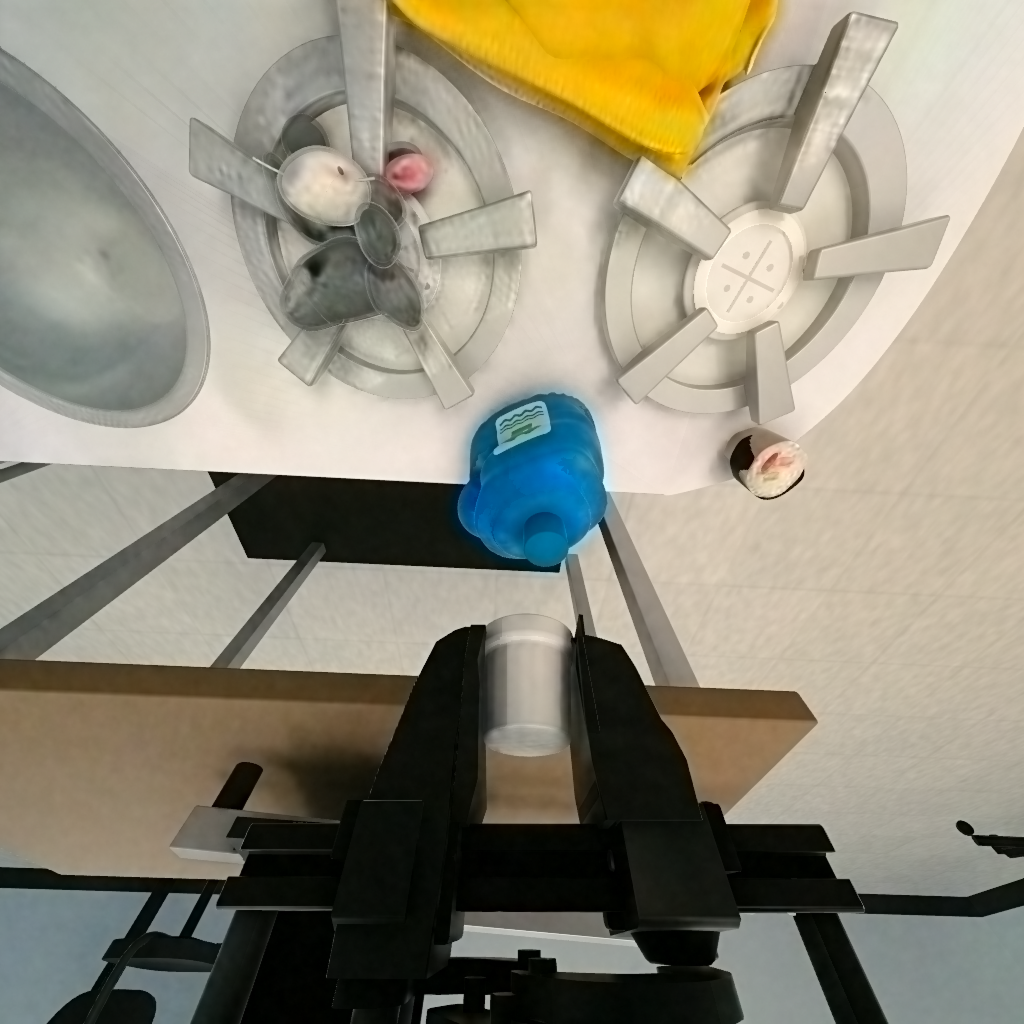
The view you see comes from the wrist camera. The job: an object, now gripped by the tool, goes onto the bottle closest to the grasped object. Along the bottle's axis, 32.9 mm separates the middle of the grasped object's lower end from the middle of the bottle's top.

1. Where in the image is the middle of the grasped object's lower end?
(526, 639)

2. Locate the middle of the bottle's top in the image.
(546, 550)

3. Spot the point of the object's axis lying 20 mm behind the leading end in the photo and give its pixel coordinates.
(526, 722)

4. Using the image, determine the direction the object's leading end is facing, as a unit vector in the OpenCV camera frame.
[0.02, -0.64, 0.77]

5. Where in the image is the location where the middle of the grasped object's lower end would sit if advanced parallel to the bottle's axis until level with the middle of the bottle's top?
(523, 559)

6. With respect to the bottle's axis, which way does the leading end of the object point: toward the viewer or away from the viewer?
Toward

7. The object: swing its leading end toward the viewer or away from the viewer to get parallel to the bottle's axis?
Away

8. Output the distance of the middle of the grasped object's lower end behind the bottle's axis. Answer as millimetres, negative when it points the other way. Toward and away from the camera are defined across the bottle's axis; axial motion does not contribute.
3.3

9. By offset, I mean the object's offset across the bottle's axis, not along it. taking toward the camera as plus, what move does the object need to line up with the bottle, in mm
+3.3 mm

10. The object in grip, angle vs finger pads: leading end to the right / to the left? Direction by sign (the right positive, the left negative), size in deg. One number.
1

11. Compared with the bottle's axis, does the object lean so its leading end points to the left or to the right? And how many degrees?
Right, 1°

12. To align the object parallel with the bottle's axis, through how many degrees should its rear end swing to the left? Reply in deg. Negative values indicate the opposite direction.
-1

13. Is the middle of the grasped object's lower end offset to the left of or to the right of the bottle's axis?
Left

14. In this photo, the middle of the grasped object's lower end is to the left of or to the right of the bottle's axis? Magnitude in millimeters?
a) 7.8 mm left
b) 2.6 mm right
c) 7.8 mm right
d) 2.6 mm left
a
